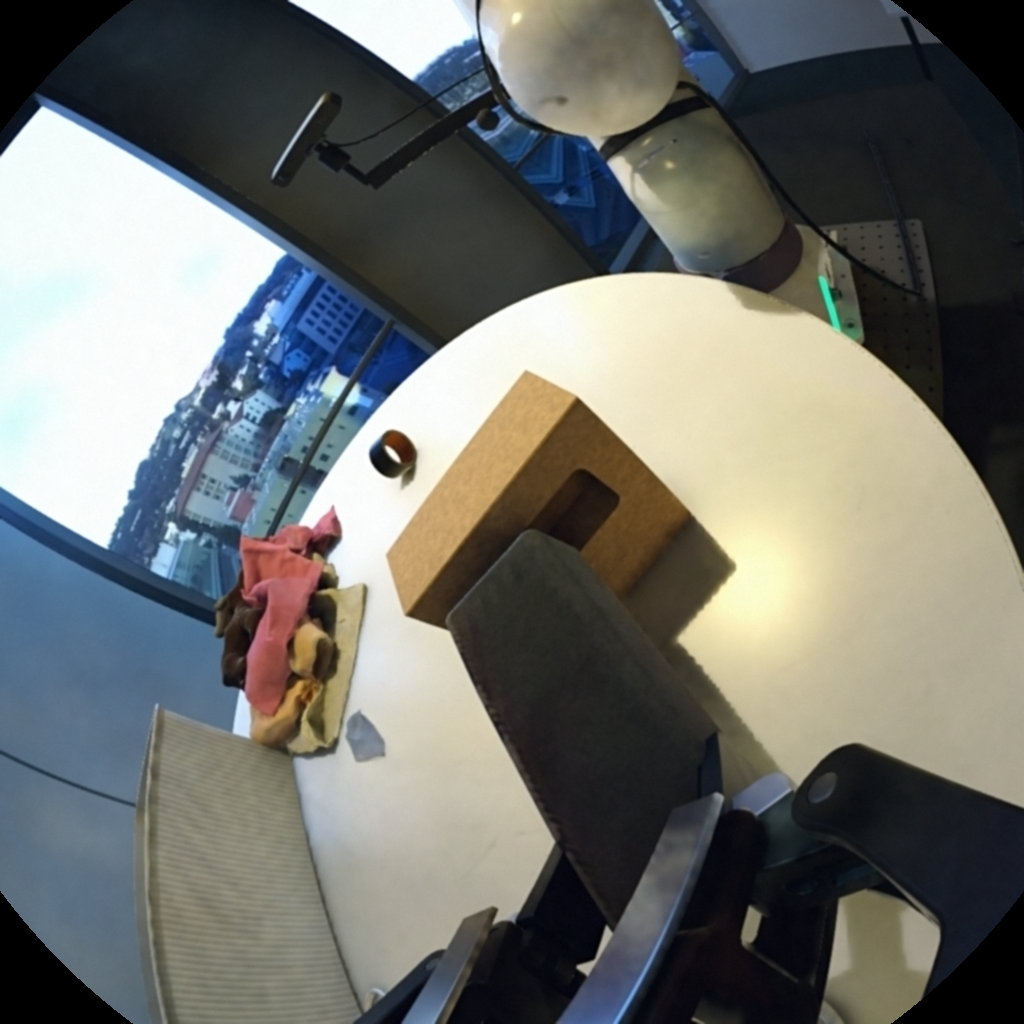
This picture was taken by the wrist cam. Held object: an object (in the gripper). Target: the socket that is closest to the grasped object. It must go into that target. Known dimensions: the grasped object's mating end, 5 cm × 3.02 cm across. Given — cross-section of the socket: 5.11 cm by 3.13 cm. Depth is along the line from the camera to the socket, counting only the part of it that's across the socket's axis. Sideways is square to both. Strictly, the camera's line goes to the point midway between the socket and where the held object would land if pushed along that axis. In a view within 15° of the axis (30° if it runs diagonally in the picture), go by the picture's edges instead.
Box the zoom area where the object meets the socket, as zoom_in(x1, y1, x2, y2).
zoom_in(200, 340, 780, 920)
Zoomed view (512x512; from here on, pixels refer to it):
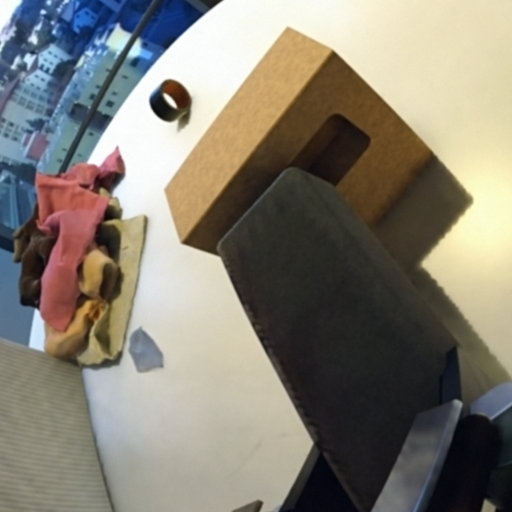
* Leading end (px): [271, 213]
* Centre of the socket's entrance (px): [319, 169]
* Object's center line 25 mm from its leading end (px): [299, 258]
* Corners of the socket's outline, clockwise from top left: [335, 107], [374, 140], [305, 222], [259, 200]
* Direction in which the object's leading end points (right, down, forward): [-0.42, -0.58, 0.70]
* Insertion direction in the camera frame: [-0.39, -0.48, 0.78]
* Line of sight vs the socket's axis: 45°
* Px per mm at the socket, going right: 2.2
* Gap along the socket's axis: 10.2 mm
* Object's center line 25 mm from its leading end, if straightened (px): [298, 254]
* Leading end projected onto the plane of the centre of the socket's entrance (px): [262, 199]

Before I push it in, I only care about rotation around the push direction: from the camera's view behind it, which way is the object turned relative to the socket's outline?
Counterclockwise

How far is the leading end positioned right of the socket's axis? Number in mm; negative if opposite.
-27.7

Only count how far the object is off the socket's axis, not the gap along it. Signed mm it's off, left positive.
27.7 mm

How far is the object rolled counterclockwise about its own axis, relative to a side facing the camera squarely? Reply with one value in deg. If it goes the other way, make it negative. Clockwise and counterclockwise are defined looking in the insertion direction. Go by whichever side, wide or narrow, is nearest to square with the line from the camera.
27

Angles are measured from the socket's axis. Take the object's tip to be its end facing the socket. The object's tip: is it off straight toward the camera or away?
Toward, by 7°.
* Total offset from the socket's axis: 28.5 mm
